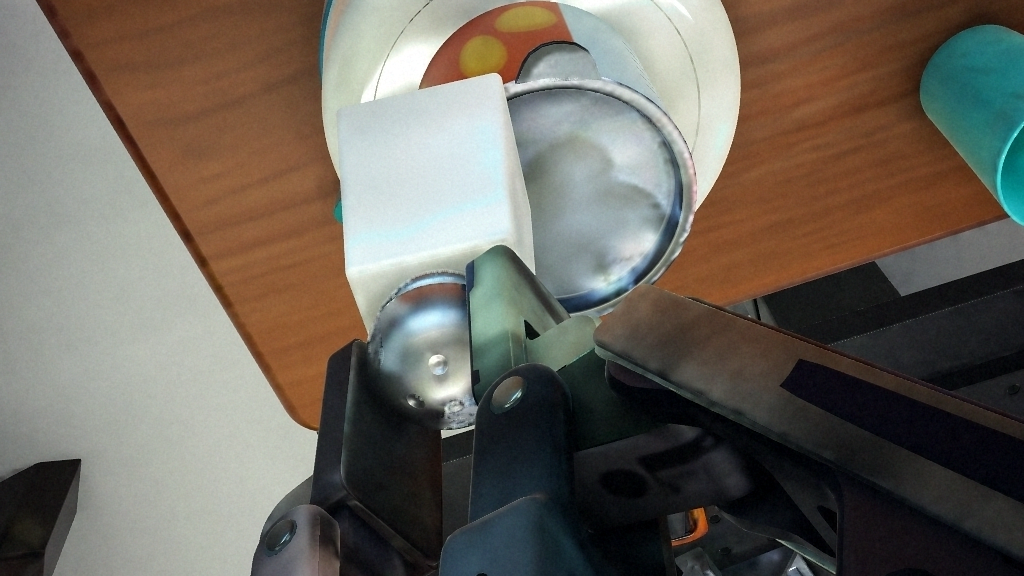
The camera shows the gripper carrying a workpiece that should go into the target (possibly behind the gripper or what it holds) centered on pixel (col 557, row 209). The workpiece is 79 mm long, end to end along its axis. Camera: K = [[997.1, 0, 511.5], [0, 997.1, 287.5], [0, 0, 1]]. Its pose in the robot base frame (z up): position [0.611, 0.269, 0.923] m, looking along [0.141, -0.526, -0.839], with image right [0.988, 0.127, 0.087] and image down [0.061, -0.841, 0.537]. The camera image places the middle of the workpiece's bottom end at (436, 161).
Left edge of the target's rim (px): (432, 230)
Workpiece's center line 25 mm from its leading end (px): (439, 219)
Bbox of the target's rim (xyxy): [430, 90, 682, 314]
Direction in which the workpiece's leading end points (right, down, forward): [-0.08, -0.56, 0.82]
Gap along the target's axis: 1.1 mm
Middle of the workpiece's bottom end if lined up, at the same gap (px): (558, 212)
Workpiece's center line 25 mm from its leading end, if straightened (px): (440, 216)
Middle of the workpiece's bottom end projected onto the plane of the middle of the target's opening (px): (436, 159)

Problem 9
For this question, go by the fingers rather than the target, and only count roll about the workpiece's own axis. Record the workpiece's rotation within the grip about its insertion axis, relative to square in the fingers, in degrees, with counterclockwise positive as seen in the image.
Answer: -24°

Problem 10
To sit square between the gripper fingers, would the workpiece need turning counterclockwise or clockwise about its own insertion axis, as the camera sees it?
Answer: Counterclockwise

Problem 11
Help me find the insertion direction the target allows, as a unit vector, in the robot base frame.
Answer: [0.00, 0.00, -1.00]

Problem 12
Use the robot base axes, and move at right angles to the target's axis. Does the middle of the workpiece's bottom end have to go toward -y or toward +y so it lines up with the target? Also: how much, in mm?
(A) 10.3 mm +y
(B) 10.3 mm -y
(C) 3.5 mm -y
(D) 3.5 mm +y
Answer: B

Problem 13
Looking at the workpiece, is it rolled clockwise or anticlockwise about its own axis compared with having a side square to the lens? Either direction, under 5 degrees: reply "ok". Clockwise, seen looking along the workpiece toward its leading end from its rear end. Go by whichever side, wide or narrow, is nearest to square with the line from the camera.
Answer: Anticlockwise

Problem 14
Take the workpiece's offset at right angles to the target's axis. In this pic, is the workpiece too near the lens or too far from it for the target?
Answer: Too near

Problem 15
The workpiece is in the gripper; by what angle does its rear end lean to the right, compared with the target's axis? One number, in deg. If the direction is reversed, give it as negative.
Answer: 0

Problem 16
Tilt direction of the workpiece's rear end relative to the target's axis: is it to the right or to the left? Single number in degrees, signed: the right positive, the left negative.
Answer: 0

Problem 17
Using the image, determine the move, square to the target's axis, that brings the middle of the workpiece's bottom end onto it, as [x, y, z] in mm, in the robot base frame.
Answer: [28.4, -10.3, 0.0]

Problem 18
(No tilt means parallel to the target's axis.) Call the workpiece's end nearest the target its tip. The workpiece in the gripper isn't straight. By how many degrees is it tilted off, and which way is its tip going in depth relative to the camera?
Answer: 2°, tip toward the camera

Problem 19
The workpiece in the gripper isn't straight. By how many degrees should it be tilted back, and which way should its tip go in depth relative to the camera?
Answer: 2°, tip away from the camera
